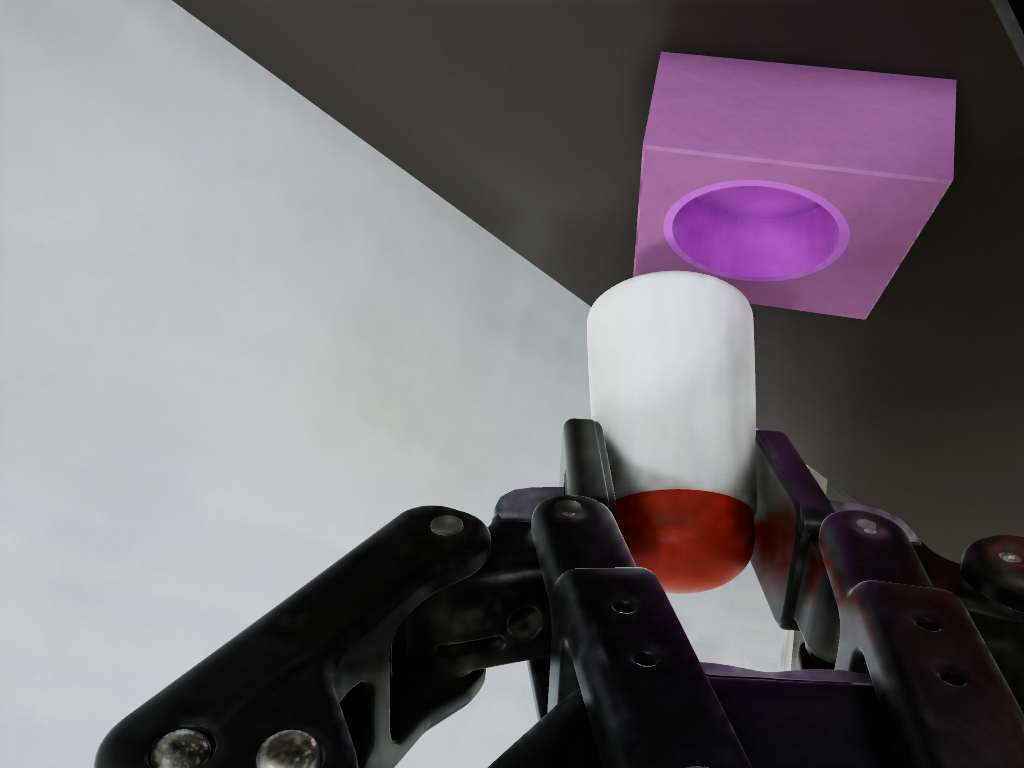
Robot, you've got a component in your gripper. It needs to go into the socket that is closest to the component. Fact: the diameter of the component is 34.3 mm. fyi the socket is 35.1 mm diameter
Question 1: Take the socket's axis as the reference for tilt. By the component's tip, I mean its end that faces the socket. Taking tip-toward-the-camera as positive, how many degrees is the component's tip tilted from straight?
-6 degrees
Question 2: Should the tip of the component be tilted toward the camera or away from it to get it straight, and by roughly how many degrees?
Toward the camera, 6°
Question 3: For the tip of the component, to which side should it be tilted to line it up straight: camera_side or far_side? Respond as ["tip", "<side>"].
["tip", "camera_side"]
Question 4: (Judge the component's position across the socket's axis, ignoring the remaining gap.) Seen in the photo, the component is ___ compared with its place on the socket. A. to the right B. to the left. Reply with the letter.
B
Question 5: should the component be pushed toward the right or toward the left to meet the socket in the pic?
toward the right
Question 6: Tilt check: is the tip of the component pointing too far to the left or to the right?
left
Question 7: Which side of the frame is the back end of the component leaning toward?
Right
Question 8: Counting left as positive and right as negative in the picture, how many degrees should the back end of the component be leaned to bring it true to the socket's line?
10°
